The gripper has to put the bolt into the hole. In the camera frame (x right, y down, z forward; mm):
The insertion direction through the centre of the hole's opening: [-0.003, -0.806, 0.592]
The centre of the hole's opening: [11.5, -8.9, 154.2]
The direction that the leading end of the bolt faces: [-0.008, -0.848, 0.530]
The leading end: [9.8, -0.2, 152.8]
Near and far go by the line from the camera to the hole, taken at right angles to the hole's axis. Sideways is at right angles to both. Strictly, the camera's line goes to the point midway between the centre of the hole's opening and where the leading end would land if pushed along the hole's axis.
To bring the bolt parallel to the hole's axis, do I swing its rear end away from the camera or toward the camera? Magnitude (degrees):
4° toward
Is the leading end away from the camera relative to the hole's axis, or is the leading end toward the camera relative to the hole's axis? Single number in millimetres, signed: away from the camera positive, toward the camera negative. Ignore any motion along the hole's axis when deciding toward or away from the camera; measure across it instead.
3.9
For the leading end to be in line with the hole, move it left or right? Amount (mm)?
2.1 mm right
